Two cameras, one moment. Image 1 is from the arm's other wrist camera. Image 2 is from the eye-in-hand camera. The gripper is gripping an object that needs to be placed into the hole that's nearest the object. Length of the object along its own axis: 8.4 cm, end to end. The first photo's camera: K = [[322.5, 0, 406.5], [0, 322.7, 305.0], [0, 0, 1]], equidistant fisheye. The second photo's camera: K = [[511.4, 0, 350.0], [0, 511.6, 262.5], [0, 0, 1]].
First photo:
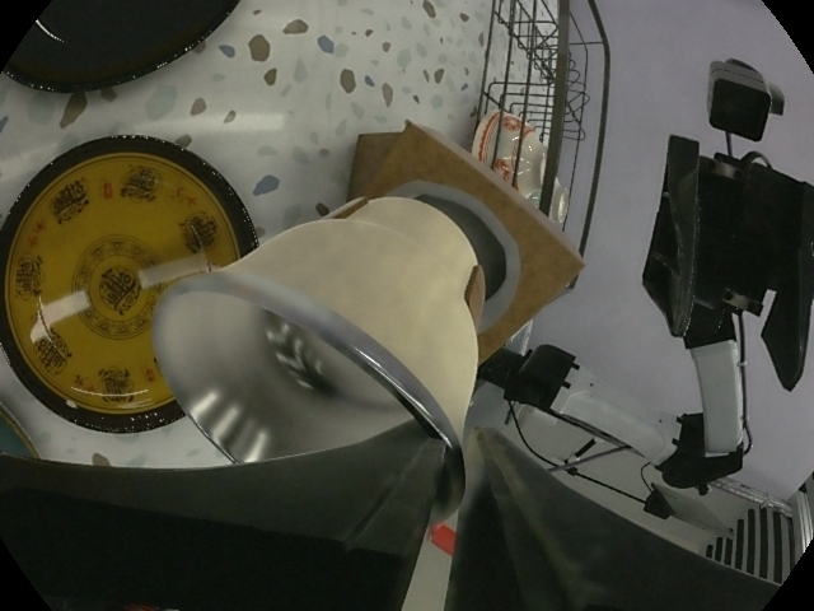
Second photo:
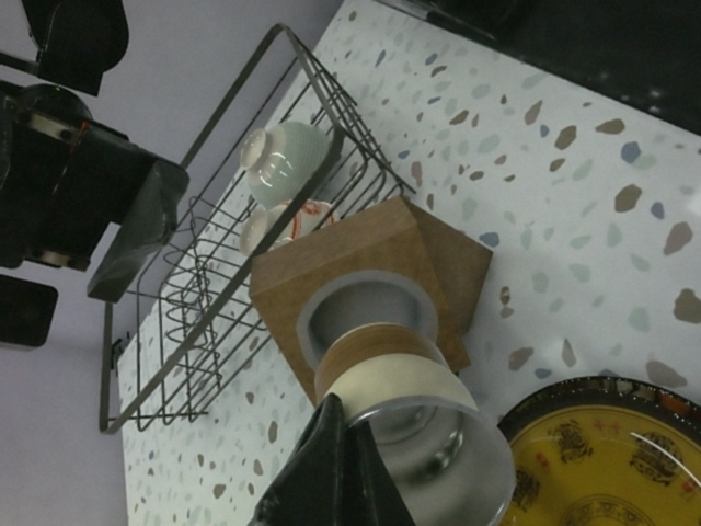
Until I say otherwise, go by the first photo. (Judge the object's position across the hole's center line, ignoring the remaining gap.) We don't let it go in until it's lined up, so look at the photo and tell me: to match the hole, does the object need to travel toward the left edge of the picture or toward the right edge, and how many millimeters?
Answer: Toward the right edge, 4.7 mm
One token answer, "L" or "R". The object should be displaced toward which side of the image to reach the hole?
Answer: R
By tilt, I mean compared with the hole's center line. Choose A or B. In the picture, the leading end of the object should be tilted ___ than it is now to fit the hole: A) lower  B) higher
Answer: A
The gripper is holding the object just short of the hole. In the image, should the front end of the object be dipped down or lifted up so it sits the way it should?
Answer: down
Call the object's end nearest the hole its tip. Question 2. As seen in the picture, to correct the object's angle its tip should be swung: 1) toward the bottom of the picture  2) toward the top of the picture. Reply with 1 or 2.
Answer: 1
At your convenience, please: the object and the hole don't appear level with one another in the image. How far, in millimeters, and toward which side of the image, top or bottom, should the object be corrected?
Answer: Toward the bottom, 4.7 mm
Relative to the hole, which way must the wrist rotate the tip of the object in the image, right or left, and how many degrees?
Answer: Right, 5 degrees
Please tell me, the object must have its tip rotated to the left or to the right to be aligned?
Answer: To the right.
